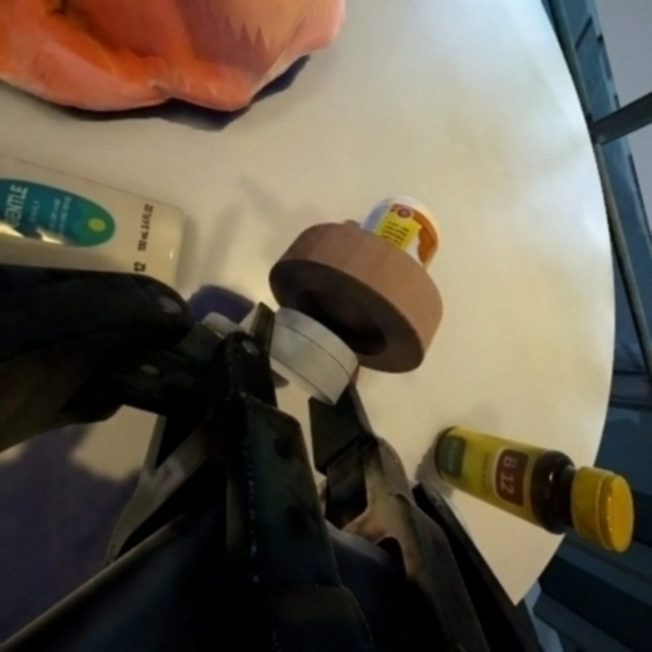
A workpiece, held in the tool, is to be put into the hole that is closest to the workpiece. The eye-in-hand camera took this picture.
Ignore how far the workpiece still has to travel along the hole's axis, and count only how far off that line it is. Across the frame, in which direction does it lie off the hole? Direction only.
left
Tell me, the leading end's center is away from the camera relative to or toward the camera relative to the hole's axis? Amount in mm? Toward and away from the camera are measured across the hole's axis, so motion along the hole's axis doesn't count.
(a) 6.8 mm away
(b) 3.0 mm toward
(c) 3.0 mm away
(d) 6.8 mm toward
b
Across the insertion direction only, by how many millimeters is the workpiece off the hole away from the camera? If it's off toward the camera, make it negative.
-3.0 mm
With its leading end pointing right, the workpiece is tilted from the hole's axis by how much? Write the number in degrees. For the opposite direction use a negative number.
1.6
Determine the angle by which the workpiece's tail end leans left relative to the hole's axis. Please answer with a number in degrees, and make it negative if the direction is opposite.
1.6
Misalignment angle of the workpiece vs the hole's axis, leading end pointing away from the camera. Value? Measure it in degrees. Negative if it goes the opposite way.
-3.9
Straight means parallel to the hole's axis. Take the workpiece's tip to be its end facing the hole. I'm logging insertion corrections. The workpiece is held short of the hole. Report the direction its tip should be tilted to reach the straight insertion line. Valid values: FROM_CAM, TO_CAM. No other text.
FROM_CAM
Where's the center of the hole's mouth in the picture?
[339, 325]
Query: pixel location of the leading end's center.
[316, 338]
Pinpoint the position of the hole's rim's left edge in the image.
[296, 297]
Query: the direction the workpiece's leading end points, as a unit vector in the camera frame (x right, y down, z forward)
[0.54, -0.78, 0.31]
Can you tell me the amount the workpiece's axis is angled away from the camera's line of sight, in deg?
75.1
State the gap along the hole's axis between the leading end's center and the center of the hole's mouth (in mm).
11.5
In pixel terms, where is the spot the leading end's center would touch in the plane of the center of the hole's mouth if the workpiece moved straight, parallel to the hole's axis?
[330, 316]
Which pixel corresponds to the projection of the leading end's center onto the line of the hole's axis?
[325, 347]
